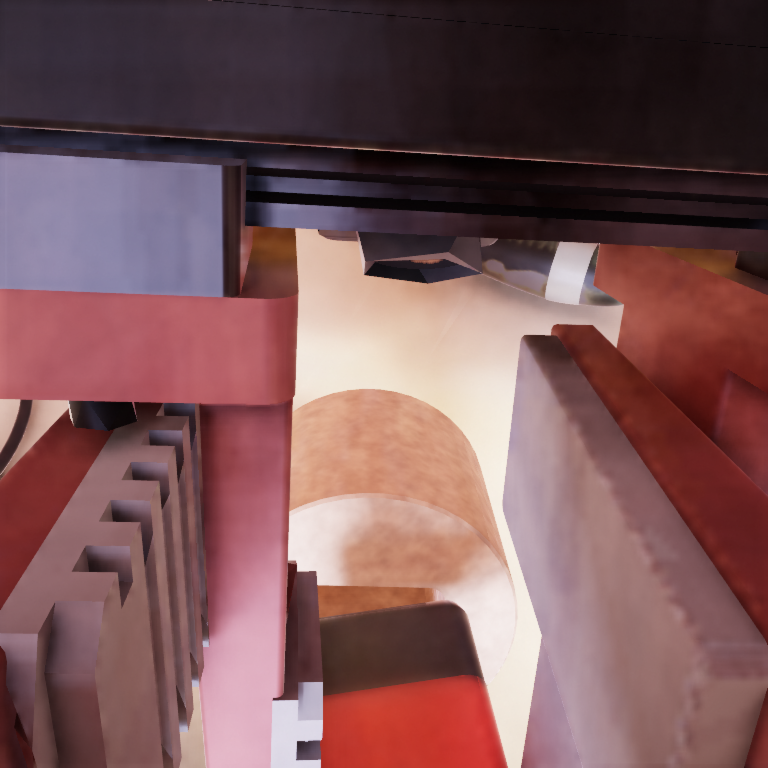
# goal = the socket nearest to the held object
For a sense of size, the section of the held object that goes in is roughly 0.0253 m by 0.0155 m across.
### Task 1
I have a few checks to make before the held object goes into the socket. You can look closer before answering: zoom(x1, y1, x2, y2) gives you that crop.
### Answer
zoom(240, 358, 650, 768)
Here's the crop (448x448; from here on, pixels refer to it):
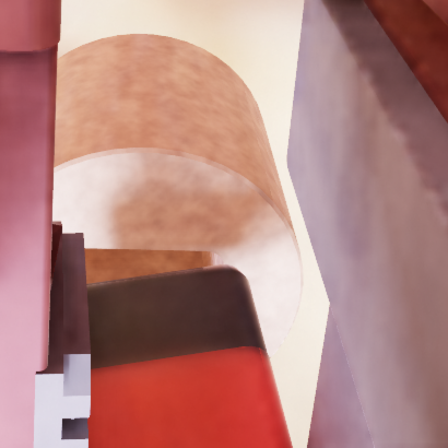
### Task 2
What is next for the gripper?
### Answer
Tilt the held object's rear end 4° left and 5° closer to the camera, pivoting on its leading end. Roll it 9° clockwise, as seen from its rear end. Move the held object 2 mm left and 9 mm farther from the camera. Then guide it straight in.
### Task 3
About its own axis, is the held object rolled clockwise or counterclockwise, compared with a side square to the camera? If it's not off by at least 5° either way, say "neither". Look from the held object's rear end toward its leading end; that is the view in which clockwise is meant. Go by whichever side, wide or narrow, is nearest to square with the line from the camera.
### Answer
neither
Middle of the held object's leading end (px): (156, 307)
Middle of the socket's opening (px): (140, 292)
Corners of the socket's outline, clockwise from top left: (56, 247), (226, 251), (218, 334), (56, 331)
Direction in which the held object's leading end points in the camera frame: [-0.10, -0.46, 0.88]
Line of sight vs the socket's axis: 40°
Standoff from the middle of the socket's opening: 14 mm
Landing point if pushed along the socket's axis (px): (154, 243)
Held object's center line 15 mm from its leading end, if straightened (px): (160, 392)
